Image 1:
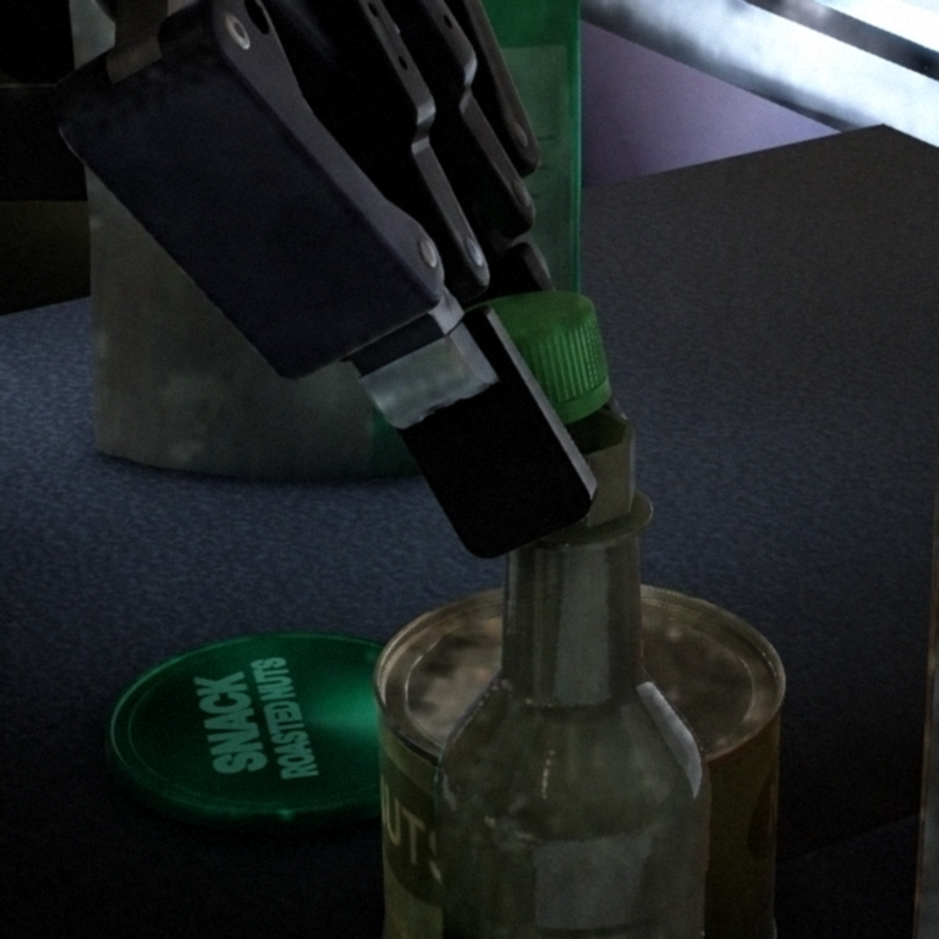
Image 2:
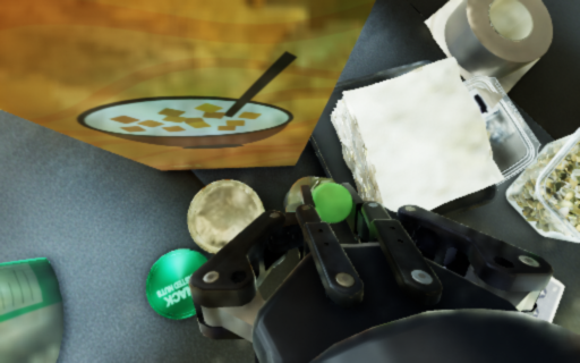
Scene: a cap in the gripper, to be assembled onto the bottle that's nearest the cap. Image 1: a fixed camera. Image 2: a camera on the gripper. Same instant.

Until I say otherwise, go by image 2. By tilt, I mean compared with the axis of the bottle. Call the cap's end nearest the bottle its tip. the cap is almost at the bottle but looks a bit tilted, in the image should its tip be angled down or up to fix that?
its tip should be angled down.
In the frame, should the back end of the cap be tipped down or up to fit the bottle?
up
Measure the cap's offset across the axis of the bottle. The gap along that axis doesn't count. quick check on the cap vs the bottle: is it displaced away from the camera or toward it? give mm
toward the camera, 3 mm
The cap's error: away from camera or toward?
Toward the camera.
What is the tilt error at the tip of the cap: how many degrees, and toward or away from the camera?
7.0° away from the camera
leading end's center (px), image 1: (531, 407)
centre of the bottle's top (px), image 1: (571, 431)
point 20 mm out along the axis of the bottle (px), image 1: (571, 316)
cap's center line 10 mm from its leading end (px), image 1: (519, 349)
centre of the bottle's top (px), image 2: (327, 191)
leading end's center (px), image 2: (328, 200)
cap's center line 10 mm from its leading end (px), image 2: (331, 202)
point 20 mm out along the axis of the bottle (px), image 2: (335, 188)
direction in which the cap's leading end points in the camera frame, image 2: [-0.02, -0.04, 1.00]
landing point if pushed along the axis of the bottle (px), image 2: (327, 200)
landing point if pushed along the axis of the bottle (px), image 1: (531, 427)
